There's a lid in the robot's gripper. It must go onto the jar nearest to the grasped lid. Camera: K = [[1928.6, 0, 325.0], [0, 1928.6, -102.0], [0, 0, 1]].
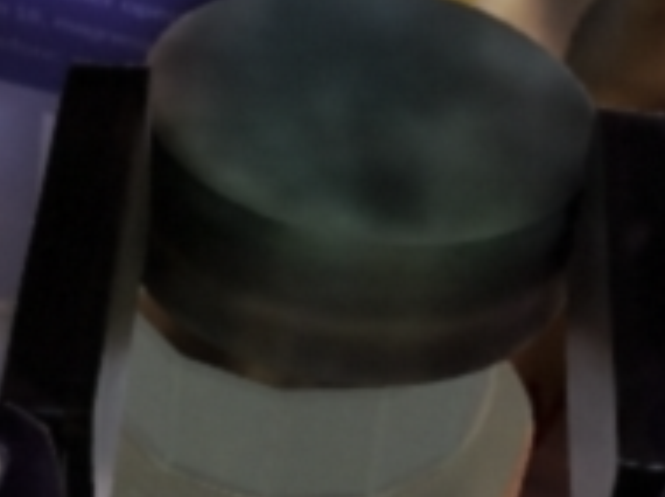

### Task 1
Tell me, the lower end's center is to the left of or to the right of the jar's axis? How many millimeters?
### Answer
4 mm right

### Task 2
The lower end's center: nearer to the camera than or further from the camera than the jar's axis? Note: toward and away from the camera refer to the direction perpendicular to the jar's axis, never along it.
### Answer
Further

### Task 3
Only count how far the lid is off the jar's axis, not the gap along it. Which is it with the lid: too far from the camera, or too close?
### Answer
Too far from the camera, 3 mm.

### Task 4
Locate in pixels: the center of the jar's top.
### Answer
(302, 262)

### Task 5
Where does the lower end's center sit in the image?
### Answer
(347, 229)

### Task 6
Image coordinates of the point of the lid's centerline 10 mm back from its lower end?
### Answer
(361, 144)

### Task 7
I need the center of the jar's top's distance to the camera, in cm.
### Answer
18.9 cm

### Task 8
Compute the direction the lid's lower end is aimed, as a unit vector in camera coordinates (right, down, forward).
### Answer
[-0.13, 0.88, 0.45]

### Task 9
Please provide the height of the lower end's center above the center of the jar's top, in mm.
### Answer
2

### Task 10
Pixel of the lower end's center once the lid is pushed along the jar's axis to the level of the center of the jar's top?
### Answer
(344, 247)
